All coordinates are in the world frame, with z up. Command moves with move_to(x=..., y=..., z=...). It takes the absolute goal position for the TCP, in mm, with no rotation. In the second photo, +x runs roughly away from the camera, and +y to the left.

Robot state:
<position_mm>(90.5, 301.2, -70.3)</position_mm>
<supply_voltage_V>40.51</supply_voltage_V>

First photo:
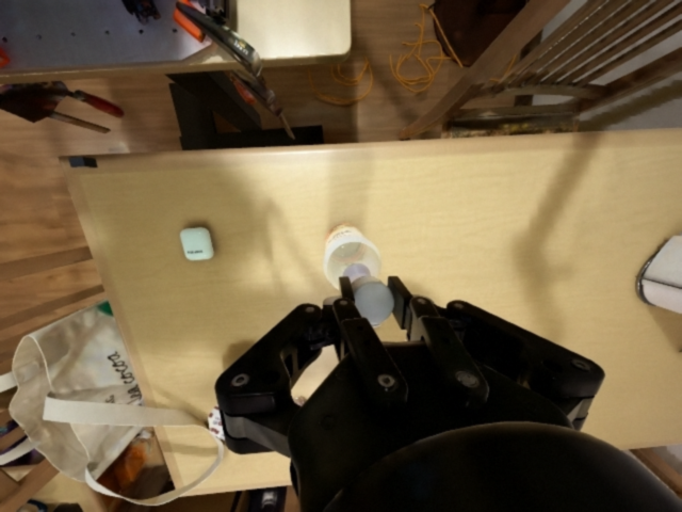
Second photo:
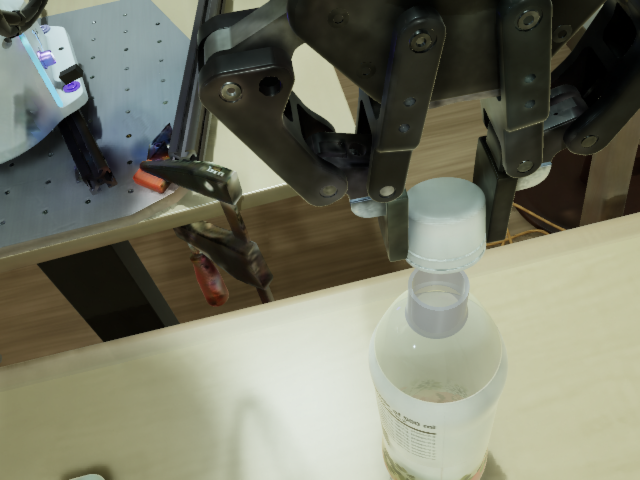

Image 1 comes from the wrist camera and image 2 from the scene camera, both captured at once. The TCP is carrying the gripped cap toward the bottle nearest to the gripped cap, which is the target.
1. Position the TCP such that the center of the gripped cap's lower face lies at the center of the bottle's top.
move_to(x=88.9, y=302.7, z=-92.5)
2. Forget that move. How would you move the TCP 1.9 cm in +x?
move_to(x=109.5, y=301.2, z=-70.3)
